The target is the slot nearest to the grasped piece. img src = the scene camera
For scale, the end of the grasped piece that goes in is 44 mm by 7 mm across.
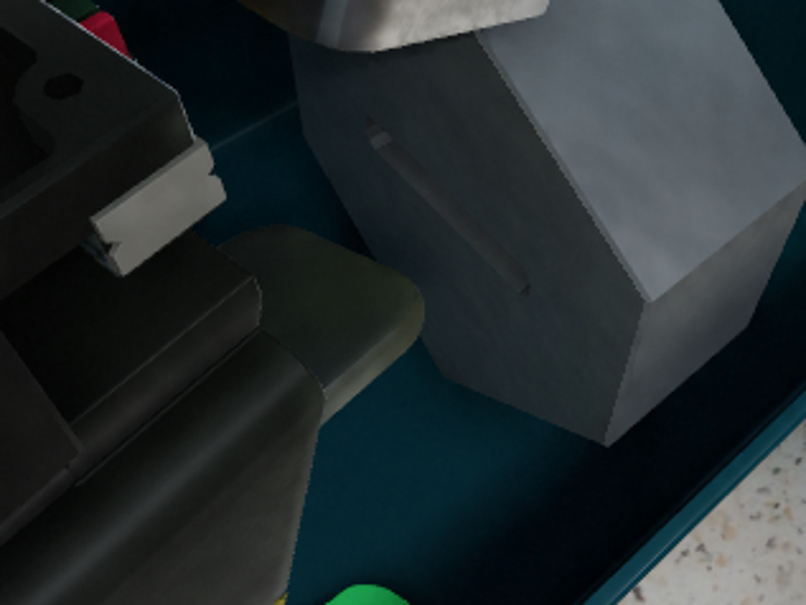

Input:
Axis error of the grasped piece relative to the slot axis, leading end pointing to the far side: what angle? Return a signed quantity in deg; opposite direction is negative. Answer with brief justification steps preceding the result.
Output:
Leading end at [356, 259]
10 mm back along its center line: [311, 293]
If it were straight, that would be at [306, 291]
The difference has a component of 2.3 px to the near side
At about 1.46 px/mm, that's 2.3 / 1.46 = 1.6 mm
Its rear end leans asin(1.6 / 10) = 9° that way, so its leading end points to the far side
=> 9

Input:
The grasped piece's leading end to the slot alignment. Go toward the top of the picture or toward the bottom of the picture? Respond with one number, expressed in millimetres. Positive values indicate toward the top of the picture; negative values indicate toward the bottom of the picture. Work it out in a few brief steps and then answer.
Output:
Leading end at [356, 259], slot at [444, 204]
Gap along the axis ≈ 18.7 mm
Pushed straight in, it lands at [443, 203]
Its miss has a component of 1.8 px toward the top of the picture
Scale that way ≈ 5.58 px/mm
Offset = 1.8 / 5.58 = 0.3 mm
=> -0.3

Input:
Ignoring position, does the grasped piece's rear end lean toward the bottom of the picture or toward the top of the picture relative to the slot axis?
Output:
Down

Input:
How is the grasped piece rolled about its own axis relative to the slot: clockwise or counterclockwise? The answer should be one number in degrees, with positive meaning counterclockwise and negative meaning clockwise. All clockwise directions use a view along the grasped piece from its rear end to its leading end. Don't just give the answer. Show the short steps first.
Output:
Across its leading end, its midline runs from [352, 245] to [361, 272]
Matched to the slot, that would run from [356, 248] to [356, 269]
So it's rolled about 22° counterclockwise
=> 22

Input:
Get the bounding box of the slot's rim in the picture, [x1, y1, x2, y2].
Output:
[365, 117, 530, 296]

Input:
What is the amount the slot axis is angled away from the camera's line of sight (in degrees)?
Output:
69 deg

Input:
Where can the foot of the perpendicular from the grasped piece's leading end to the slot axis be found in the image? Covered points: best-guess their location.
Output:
[357, 260]

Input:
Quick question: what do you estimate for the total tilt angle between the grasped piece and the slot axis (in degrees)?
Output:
10 deg
